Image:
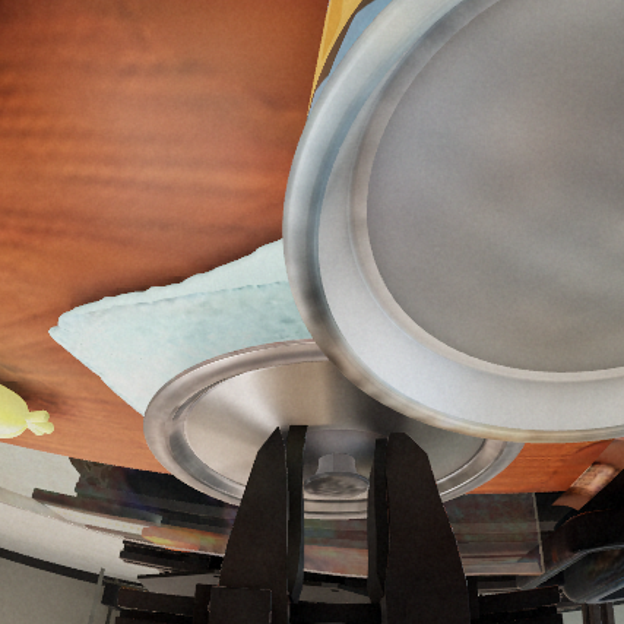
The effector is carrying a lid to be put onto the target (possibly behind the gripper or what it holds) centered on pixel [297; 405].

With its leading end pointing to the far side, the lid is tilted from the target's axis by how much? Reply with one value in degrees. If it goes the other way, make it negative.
1
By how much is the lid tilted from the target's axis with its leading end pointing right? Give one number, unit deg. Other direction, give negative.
-3
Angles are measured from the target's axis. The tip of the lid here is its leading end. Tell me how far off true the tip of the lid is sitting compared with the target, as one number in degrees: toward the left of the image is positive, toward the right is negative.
3°
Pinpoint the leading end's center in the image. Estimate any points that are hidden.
[336, 445]
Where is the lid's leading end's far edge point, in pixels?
[327, 501]
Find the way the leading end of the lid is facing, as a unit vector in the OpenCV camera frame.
[0.03, -0.70, 0.72]
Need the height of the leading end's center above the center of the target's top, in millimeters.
13
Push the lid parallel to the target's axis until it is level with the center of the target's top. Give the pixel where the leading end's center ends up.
[339, 404]
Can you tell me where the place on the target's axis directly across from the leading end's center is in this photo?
[293, 445]
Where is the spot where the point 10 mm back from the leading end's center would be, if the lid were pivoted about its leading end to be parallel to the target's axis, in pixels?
[334, 479]
